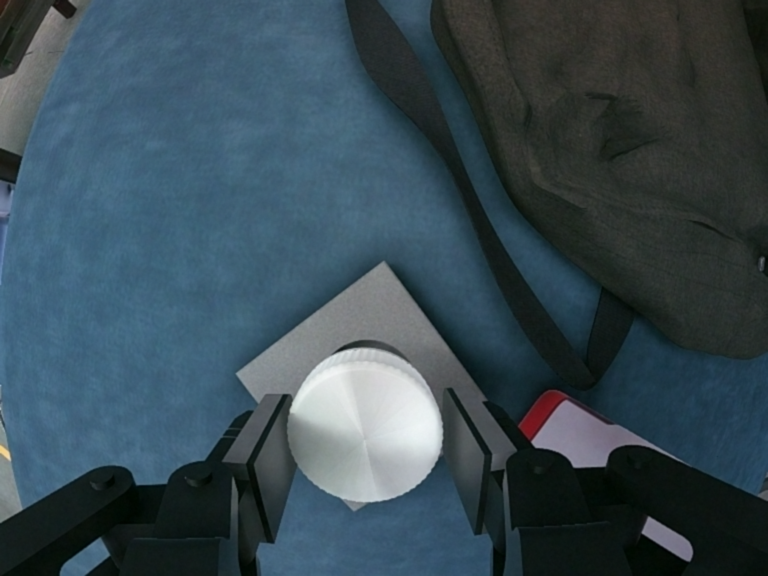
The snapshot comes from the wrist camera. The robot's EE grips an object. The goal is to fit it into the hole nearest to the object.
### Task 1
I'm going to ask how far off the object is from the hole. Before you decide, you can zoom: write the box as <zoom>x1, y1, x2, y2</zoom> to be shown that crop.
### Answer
<zoom>200, 220, 510, 530</zoom>
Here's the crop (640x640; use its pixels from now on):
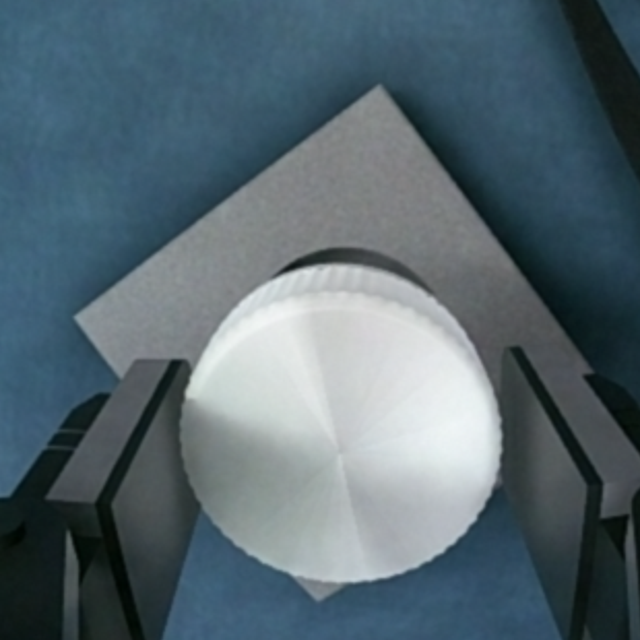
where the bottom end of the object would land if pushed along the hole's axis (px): (348, 315)
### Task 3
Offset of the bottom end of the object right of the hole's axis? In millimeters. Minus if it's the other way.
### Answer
0.2
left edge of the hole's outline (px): (245, 346)
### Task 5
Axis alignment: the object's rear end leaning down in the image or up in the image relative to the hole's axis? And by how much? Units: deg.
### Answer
1° down
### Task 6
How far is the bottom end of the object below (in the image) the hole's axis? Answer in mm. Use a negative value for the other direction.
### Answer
-7.3
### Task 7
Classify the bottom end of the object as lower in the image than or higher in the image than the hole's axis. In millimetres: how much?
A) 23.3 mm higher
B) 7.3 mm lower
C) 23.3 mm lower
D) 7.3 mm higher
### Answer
D
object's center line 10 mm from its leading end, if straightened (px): (341, 426)
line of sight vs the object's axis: 20°
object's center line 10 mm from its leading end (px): (342, 426)
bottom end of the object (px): (342, 400)
